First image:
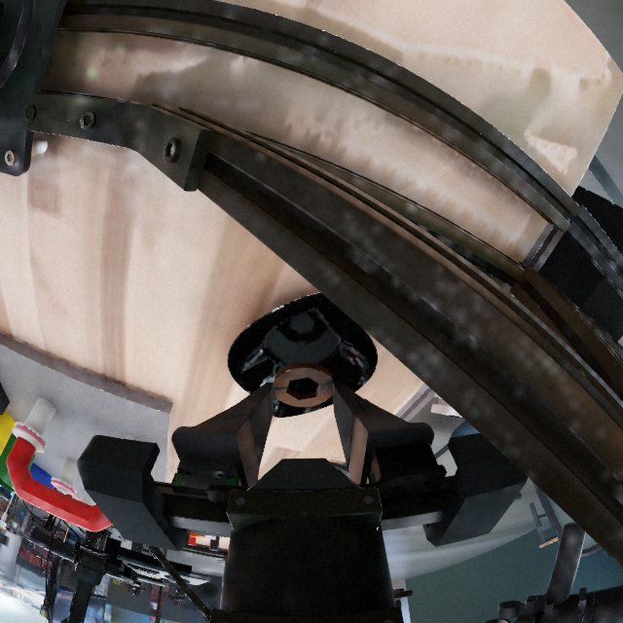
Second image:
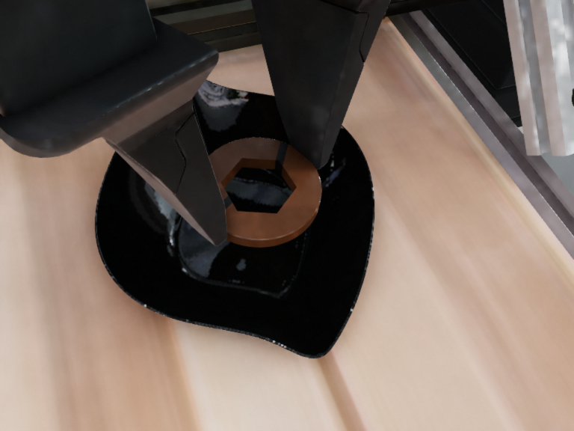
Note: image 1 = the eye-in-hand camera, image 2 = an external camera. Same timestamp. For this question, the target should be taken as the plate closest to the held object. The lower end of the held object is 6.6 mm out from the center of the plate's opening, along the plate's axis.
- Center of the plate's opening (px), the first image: (302, 366)
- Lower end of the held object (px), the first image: (303, 383)
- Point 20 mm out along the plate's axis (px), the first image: (302, 392)
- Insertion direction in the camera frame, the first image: [-0.03, -0.59, 0.81]
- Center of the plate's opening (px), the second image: (239, 192)
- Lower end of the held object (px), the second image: (258, 194)
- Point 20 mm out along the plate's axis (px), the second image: (239, 150)
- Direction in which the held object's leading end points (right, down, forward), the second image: [-0.08, 0.54, 0.84]
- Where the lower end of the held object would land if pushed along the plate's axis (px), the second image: (257, 206)
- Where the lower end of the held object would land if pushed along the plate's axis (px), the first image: (303, 375)
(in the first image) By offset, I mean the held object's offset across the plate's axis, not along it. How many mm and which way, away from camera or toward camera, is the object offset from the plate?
7.8 mm away from the camera.
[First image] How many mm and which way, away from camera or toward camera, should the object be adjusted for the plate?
7.8 mm toward the camera.
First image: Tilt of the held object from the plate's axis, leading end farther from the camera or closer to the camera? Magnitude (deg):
0 deg
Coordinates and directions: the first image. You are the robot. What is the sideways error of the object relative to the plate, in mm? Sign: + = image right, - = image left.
+0.6 mm
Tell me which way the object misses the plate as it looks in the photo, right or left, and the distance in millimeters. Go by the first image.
Right, 0.6 millimeters
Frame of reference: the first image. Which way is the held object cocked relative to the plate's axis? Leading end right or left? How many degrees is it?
0 deg
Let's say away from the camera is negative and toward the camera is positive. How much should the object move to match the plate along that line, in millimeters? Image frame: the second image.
-5.4 mm
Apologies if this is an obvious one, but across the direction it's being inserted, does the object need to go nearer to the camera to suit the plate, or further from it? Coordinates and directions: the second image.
further
